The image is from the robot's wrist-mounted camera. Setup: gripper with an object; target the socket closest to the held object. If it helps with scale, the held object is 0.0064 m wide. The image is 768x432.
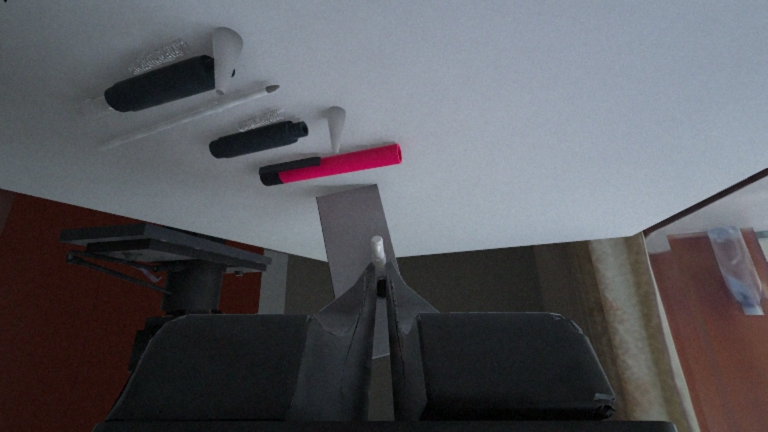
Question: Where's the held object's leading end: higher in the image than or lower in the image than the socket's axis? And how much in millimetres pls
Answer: 8.0 mm higher

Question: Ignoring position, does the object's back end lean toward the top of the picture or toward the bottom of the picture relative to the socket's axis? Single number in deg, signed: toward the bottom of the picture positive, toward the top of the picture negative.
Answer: -28

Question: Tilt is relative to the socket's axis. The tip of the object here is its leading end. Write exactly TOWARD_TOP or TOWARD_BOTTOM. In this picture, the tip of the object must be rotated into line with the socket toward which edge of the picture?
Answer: TOWARD_TOP

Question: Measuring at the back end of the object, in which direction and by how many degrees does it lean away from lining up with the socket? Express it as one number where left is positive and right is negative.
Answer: +3°

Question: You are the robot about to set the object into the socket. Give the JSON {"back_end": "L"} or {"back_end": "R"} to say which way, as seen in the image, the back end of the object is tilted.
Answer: {"back_end": "L"}

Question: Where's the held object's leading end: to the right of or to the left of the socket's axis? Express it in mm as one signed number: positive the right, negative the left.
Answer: -0.9

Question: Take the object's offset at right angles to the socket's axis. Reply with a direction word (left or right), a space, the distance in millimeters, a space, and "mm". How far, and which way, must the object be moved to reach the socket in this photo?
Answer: right 0.9 mm
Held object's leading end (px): (380, 267)
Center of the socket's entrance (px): (382, 287)
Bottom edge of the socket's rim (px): (382, 297)
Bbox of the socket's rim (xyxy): [373, 277, 392, 297]
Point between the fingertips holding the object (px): (380, 259)
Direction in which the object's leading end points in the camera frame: [0.06, 0.70, 0.71]

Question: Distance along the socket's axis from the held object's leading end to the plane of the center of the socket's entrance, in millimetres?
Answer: Can't tell exactly when looking along the axis: roughly 15 to 34 mm. A side view would help.
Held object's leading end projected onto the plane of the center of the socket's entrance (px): (381, 273)
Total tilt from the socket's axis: 28°
